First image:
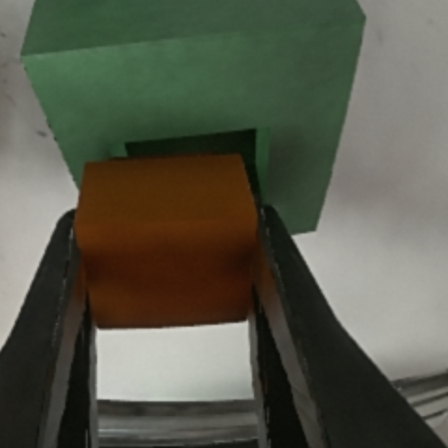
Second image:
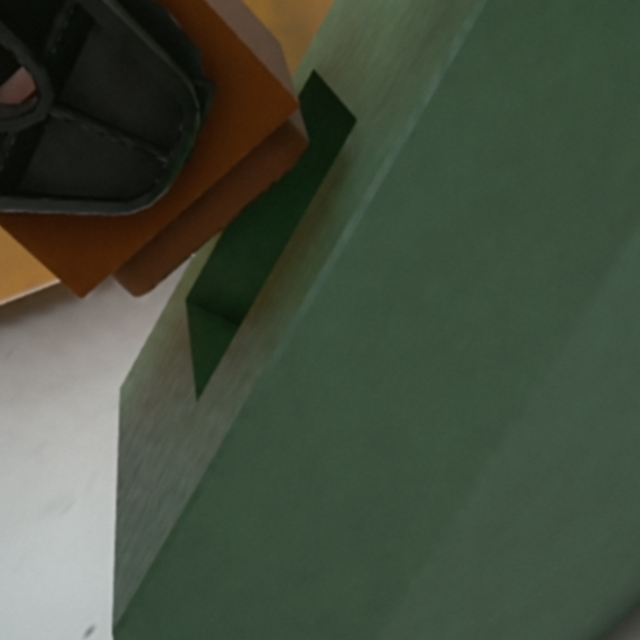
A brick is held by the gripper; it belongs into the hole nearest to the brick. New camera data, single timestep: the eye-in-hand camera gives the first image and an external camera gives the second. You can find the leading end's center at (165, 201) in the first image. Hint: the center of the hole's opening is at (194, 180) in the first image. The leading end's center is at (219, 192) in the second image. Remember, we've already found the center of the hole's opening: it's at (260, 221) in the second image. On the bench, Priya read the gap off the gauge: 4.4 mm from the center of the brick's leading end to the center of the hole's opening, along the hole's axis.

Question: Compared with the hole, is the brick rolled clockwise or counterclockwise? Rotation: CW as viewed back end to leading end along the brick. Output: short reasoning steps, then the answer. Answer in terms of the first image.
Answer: Across its leading end, its midline runs from (106, 203) to (223, 197)
Matched to the hole, that would run from (107, 207) to (223, 194)
So it's rolled about 5° clockwise
Answer: clockwise
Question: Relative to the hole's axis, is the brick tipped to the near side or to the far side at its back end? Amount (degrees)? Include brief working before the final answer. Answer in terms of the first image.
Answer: If it were straight, the brick would be seen about 59° from end-on
It's seen about 40° from end-on
Its back end leans 59 - 40 = 19° to the near side, so its leading end points to the far side
Answer: near side, 19 degrees
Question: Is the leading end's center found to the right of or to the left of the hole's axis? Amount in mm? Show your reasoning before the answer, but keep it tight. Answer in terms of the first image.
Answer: Leading end at (165, 201), hole at (194, 180)
Gap along the axis ≈ 4.4 mm
Pushed straight in, it lands at (164, 185)
Its miss has a component of 30.5 px left
Scale that way ≈ 4.32 px/mm
Offset = 30.5 / 4.32 = 7.1 mm
Answer: left, 7.1 mm
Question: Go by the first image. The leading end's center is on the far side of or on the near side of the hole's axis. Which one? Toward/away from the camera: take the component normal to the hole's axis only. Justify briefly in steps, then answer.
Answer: The first image: leading end at (165, 201), hole at (194, 180)
The second image: leading end at (219, 192), hole at (260, 221)
Let g be the gap along the axis, d the offset away from the first image's camera, and s the offset to the right in the first image
s ≈ -7.1 mm
In the first image it looks 4.0 mm out along the axis: 0.84 g + 0.55 d + 0.02 s = 4.0
In the second image it looks -0.9 mm across the axis (down is positive): 0.97 d + 0.24 s = -0.9
Solving: g = 4.4 mm, d = 0.8 mm
Answer: far side
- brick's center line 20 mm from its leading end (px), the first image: (168, 265)
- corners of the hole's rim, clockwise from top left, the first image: (107, 144), (270, 126), (264, 208), (134, 222)
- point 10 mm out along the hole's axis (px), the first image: (198, 218)
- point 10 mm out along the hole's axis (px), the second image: (181, 180)
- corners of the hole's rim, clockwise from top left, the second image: (313, 68), (357, 119), (196, 403), (185, 299)
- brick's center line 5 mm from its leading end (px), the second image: (190, 162)
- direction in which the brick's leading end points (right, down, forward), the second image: [0.63, 0.66, 0.40]
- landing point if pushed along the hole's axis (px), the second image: (252, 209)
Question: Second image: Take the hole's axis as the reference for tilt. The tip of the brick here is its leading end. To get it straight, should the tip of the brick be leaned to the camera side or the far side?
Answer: Lean it 5° to the camera side.
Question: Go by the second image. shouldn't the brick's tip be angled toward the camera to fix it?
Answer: yes
